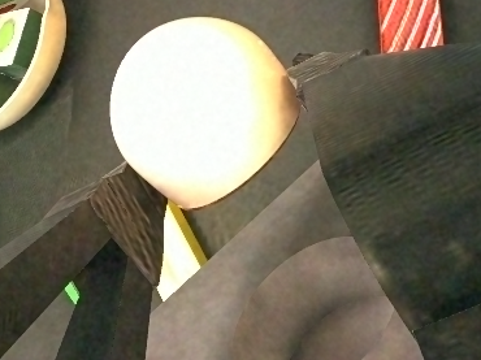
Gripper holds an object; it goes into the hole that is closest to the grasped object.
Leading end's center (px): (238, 145)
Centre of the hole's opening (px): (310, 305)
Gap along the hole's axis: 36 mm
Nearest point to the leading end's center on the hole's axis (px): (218, 171)
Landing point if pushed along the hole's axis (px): (324, 272)
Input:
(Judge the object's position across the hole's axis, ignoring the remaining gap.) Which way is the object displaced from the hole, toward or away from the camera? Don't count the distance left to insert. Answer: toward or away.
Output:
away
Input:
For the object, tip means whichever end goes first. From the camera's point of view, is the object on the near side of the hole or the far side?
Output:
The far side.
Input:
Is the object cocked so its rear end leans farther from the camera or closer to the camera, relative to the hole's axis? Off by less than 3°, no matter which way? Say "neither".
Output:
Closer
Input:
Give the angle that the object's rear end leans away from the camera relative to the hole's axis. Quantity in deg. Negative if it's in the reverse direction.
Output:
-4
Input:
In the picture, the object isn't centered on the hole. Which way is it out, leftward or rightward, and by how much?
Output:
Rightward, 7 mm
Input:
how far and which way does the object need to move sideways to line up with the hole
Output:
7 mm left
